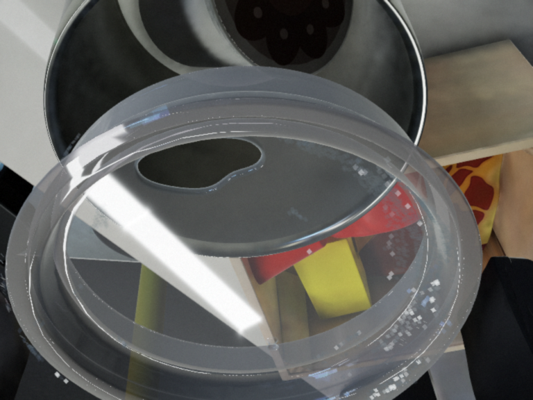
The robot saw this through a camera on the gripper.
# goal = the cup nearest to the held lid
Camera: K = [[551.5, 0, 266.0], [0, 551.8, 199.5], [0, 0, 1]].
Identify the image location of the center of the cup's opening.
(240, 133)
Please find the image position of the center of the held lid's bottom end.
(244, 235)
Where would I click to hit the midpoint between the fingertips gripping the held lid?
(246, 239)
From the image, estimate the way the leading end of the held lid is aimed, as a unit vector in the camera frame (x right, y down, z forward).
[-0.05, -0.63, 0.77]
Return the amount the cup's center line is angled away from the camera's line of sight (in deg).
36°
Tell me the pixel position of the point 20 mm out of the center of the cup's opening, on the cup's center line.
(244, 198)
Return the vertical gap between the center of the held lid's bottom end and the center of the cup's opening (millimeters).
21 mm
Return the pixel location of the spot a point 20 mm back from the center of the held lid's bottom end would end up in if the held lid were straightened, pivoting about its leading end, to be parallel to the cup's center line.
(249, 322)
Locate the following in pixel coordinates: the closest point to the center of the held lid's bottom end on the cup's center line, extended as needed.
(244, 200)
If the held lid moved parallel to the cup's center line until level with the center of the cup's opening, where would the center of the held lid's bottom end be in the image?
(240, 167)
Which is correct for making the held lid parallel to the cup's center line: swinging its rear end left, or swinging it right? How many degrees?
right, 1°
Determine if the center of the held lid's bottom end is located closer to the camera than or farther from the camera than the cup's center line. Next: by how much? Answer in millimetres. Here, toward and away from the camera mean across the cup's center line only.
farther, 9 mm
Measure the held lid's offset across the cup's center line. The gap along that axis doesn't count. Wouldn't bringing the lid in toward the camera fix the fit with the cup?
Yes
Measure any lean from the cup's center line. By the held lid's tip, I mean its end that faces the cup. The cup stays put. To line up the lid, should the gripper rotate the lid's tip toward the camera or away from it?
Rotate the tip 4° toward the camera.
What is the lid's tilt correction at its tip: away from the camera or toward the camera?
The tip needs 4° toward the camera.
